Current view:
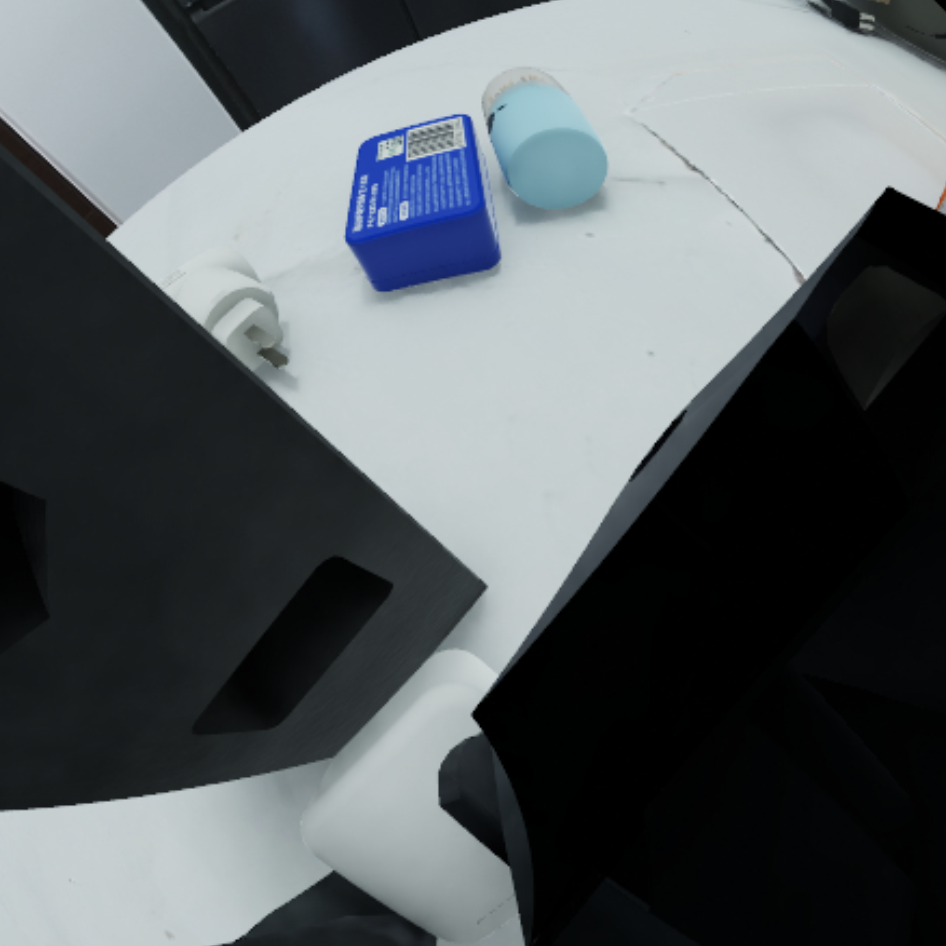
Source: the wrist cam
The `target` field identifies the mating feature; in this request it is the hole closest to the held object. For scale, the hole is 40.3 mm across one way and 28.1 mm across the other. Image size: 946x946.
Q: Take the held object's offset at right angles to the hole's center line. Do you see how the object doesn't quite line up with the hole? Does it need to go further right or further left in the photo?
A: It needs to go further left.

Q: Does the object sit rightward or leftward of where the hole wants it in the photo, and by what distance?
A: Rightward, 0.7 mm

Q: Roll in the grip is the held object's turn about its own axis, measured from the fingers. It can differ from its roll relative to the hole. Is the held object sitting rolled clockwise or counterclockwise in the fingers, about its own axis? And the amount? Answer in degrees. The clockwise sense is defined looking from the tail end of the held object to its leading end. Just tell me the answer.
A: 0°

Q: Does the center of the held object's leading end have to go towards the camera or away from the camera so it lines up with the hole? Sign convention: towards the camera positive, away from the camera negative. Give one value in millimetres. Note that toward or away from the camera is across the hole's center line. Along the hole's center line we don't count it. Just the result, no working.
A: 0.7

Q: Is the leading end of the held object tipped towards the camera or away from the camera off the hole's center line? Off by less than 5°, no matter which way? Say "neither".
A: towards

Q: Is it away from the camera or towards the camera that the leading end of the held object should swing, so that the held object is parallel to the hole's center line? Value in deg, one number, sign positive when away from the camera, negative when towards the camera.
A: 21

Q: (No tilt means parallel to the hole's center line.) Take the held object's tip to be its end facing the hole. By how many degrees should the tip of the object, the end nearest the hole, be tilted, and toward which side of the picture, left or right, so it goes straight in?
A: 6° to the right

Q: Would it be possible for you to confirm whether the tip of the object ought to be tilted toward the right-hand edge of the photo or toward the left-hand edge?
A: It ought to be tilted toward the right-hand edge.

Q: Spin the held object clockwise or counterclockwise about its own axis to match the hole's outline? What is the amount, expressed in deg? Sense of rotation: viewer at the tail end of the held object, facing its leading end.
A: clockwise, 2°

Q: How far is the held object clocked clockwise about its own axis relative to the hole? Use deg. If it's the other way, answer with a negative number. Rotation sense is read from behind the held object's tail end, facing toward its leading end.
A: -2
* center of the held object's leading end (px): (371, 730)
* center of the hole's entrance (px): (297, 657)
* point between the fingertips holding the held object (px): (481, 803)
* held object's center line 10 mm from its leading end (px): (416, 767)
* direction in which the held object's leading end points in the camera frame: [-0.75, -0.66, 0.06]

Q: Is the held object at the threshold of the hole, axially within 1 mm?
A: no
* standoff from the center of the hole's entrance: 18.5 mm
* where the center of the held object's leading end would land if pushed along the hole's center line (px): (301, 655)
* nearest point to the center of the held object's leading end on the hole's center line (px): (367, 732)
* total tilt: 22°
